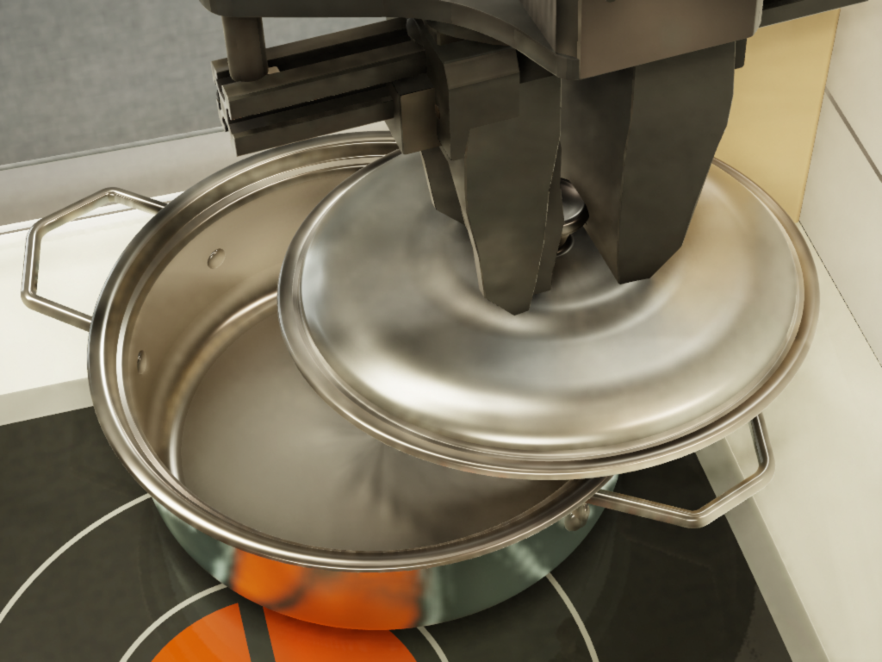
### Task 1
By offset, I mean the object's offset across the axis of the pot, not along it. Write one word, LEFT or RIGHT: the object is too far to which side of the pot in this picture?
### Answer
RIGHT

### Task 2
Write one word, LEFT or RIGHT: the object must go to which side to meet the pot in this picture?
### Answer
LEFT

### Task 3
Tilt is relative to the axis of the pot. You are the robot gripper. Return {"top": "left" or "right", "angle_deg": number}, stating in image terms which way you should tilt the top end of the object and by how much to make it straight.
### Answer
{"top": "right", "angle_deg": 2}

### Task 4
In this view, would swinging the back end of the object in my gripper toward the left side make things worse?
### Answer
Yes

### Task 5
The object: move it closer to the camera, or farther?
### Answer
Closer

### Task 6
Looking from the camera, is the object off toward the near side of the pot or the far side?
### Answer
Far side

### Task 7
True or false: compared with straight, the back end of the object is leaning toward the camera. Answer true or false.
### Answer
false

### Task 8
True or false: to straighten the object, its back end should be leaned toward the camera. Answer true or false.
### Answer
true
